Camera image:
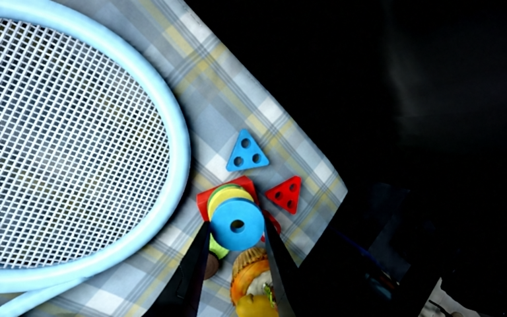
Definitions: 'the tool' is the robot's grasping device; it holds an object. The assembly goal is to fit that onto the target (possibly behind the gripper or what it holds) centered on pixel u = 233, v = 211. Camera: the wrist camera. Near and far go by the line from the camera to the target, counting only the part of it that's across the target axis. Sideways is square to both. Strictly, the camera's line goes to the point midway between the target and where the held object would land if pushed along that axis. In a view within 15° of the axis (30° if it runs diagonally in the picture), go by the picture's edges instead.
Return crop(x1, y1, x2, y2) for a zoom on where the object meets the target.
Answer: crop(160, 160, 270, 270)
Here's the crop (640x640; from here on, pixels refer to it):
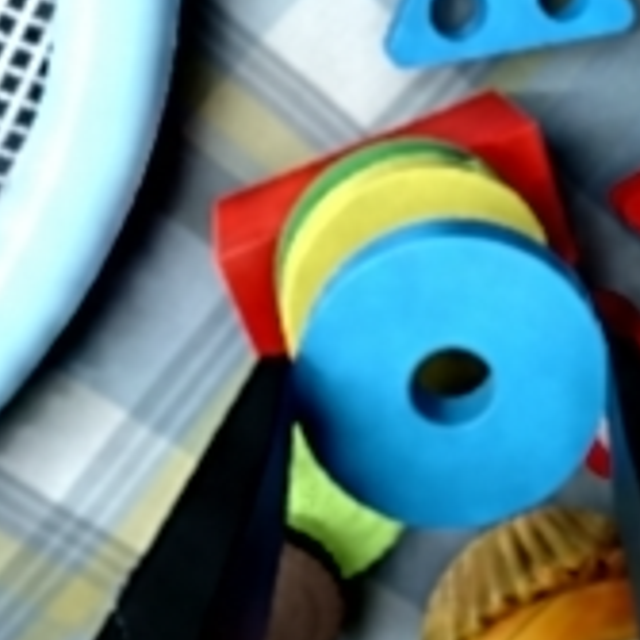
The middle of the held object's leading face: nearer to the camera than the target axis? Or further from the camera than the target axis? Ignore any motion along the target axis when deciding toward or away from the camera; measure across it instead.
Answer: Further
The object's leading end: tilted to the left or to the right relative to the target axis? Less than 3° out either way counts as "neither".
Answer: Right
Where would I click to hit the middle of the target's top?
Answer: (425, 299)
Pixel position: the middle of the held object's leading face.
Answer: (453, 358)
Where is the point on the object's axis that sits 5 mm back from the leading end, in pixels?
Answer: (452, 376)
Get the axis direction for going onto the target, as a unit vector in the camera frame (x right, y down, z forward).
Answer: [-0.31, -0.14, 0.94]
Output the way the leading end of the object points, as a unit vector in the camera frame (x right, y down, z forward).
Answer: [-0.07, -0.16, 0.98]
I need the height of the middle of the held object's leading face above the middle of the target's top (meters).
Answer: 0.016
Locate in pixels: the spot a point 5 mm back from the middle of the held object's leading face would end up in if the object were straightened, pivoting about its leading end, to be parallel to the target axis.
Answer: (461, 375)
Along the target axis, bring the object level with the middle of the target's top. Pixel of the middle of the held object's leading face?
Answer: (430, 309)
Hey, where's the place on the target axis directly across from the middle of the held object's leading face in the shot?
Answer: (447, 347)
